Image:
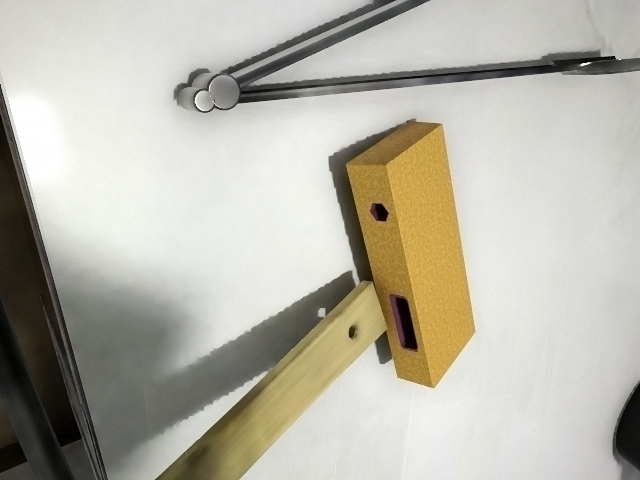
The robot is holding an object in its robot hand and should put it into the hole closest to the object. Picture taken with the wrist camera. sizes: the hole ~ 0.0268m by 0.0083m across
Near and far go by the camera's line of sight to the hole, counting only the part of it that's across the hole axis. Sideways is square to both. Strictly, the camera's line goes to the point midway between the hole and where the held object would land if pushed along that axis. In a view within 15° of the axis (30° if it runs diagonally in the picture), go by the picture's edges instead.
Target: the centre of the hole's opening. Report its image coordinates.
(404, 323)
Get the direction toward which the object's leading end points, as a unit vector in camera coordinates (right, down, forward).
[0.62, -0.48, 0.62]
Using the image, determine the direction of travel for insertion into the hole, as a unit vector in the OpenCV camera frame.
[0.61, -0.47, 0.64]
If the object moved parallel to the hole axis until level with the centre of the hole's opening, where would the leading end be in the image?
(378, 301)
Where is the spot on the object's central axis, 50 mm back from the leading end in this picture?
(302, 377)
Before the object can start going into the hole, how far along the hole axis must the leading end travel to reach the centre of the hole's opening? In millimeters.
2 mm
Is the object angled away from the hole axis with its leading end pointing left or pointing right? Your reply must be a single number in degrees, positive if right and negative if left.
+0.4
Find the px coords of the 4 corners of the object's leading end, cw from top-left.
(362, 278), (374, 280), (389, 329), (377, 326)
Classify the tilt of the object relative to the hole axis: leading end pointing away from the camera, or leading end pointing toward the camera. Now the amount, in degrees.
Toward, 1.2°
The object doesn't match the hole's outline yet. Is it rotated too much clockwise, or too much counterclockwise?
It's rotated too much counterclockwise.
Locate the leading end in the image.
(376, 304)
